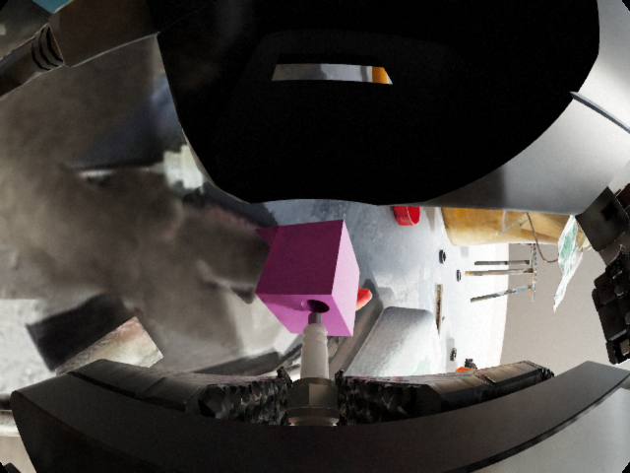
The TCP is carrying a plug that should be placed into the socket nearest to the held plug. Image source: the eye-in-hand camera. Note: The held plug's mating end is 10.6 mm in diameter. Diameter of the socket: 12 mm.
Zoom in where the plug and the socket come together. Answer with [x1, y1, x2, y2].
[260, 280, 390, 410]
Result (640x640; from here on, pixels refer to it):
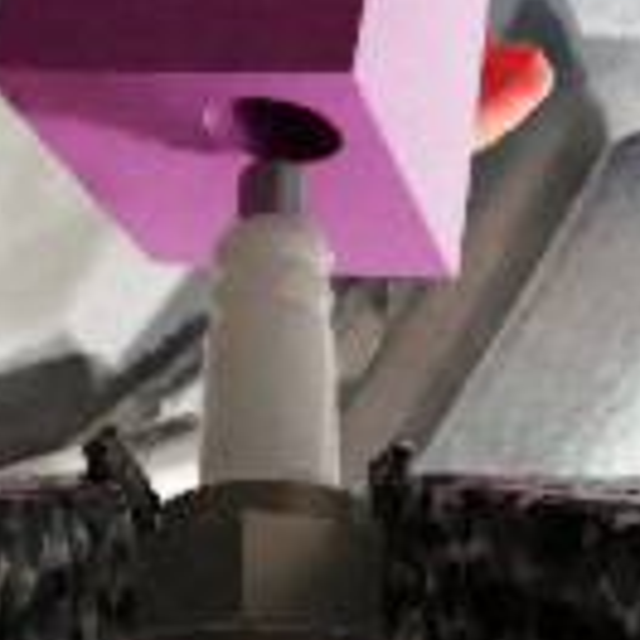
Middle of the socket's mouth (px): (273,132)
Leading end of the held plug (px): (271,173)
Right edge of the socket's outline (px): (342,145)
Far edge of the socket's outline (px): (267,161)
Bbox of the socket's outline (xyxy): [205, 97, 343, 163]
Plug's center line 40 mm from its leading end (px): (265,612)
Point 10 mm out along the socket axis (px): (252,236)
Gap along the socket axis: 2 mm
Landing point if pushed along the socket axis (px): (275,154)

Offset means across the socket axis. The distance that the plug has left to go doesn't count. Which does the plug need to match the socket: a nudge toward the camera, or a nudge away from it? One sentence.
It needs a nudge toward the camera.

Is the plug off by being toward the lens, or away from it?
Away from the lens, 4 mm.

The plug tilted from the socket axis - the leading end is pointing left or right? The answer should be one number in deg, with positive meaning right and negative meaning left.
-9

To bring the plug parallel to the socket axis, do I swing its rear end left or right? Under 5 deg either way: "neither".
Left

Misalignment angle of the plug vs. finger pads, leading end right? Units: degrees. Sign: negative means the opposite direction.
1

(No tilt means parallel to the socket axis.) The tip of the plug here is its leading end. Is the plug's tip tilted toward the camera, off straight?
No.

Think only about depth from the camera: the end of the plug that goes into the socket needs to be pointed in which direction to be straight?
Toward the camera
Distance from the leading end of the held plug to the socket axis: 4 mm
